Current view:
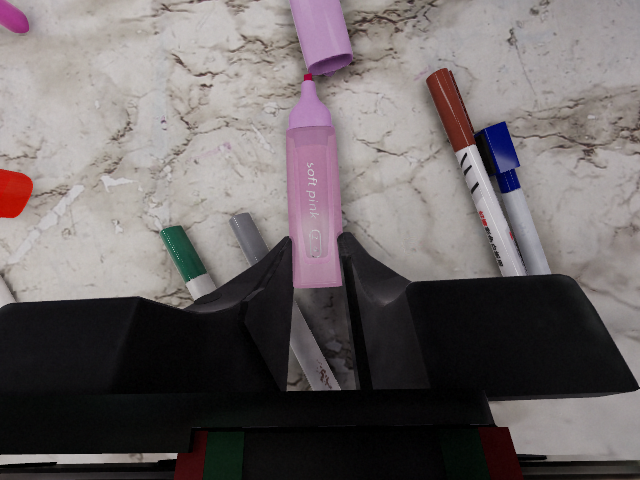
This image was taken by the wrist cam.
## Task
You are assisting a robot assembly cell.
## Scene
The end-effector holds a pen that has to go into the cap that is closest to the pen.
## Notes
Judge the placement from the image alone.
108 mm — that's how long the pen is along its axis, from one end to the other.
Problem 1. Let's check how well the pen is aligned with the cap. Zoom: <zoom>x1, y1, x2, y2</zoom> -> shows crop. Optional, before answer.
<zoom>240, 20, 380, 160</zoom>
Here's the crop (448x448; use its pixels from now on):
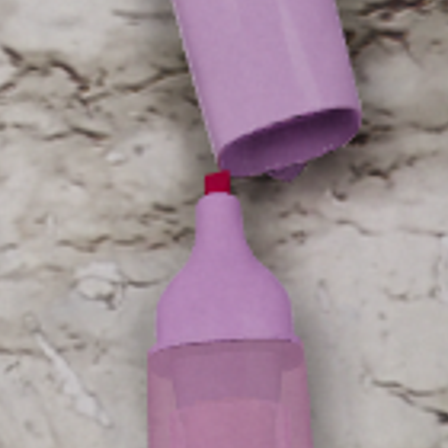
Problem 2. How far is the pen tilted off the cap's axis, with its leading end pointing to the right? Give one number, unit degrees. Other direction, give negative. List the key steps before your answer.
Leading end at (216, 171)
30 mm back along its center line: (226, 352)
If it were straight, that would be at (266, 355)
The difference has a component of 36.4 px to the left
At about 6.3 px/mm, that's 36.4 / 6.3 = 5.8 mm
Its back end leans asin(5.8 / 30) = 11° that way, so its leading end points to the right
=> 11
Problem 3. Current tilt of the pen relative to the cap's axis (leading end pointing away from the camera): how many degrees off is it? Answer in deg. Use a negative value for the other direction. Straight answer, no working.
9
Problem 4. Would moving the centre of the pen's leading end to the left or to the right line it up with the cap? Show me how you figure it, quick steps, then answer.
Leading end at (216, 171), cap at (289, 143)
Gap along the axis ≈ 0.5 mm
Pushed straight in, it lands at (216, 168)
Its miss has a component of 78.2 px to the left
Scale that way ≈ 6.38 px/mm
Offset = 78.2 / 6.38 = 12.3 mm
=> right
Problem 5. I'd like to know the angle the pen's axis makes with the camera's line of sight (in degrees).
56°
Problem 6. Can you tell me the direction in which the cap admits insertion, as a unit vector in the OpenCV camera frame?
[-0.27, -0.96, -0.05]
